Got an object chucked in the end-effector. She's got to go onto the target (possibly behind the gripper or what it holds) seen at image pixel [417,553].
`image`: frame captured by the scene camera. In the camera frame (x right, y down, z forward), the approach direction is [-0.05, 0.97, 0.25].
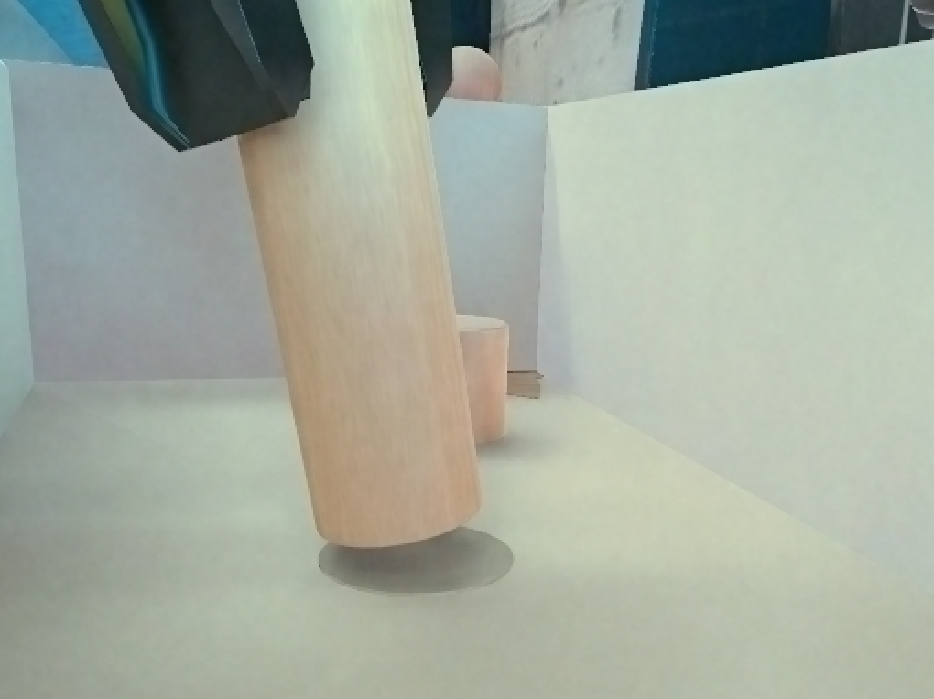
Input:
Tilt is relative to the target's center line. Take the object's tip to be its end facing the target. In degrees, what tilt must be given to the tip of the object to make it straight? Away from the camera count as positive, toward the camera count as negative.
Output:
-2°
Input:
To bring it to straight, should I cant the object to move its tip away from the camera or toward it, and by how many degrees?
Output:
Tip toward the camera, 2°
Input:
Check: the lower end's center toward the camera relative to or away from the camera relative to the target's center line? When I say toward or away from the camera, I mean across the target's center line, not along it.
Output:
Away
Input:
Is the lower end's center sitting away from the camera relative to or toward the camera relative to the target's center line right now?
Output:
Away
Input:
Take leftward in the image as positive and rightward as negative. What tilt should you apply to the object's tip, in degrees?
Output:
10°
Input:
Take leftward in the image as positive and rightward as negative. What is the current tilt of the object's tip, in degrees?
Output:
-10°
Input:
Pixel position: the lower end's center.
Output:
(400, 514)
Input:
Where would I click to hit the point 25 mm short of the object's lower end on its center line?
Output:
(377, 377)
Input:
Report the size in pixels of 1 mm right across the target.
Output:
5.7
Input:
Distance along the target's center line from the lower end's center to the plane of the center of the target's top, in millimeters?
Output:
6.7 mm
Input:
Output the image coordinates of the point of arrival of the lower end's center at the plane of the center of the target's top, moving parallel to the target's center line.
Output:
(400, 549)
